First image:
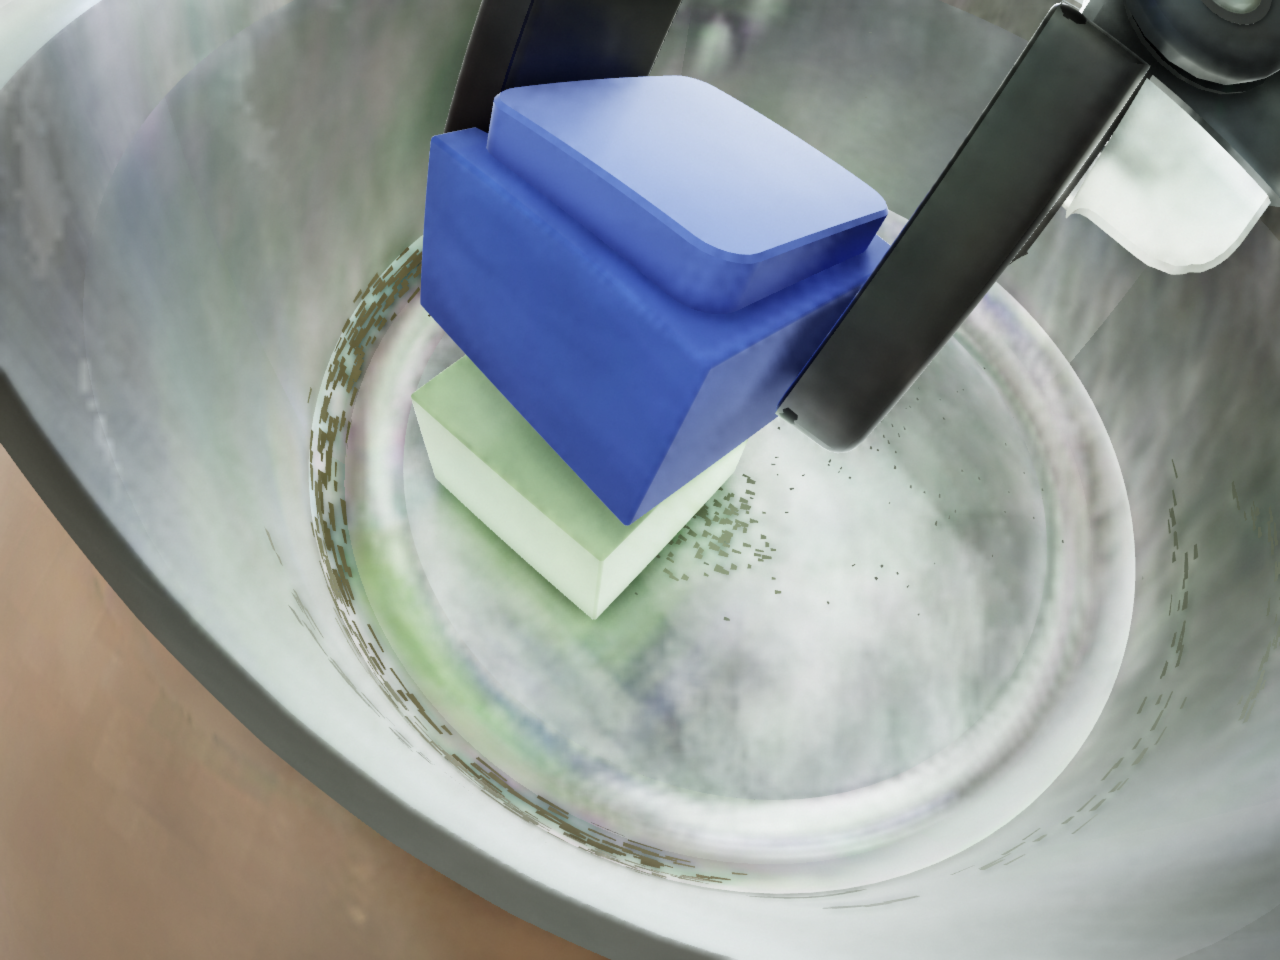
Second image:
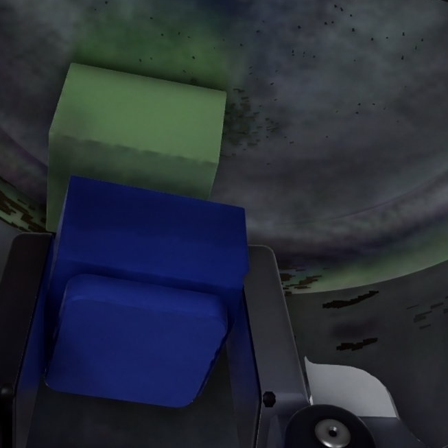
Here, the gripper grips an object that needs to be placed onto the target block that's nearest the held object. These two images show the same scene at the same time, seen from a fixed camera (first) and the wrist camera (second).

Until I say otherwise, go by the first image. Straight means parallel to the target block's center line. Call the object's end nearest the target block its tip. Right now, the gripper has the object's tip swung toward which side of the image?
Left
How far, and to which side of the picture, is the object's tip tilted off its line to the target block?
9° to the left
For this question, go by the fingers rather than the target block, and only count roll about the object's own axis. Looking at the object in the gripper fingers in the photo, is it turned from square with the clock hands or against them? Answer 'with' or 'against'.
with
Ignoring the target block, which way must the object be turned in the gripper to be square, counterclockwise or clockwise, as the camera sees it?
It must be turned counterclockwise in the gripper.
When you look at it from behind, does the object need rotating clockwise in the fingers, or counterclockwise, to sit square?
counterclockwise
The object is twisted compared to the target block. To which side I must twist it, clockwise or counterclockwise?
Counterclockwise
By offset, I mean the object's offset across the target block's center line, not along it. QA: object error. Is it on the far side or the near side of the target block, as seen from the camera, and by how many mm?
Near side, 2.4 mm
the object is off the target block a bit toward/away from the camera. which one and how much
toward, 2.4 mm
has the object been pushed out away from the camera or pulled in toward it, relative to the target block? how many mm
pulled in toward the camera, 2.4 mm
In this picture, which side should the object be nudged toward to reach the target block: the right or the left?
It should be nudged toward the left.
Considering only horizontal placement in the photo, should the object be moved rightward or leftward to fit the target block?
It should be moved leftward.
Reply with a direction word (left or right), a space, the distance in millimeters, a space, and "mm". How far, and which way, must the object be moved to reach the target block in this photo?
left 3.6 mm
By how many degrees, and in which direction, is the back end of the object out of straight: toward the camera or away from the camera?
3°, away from the camera
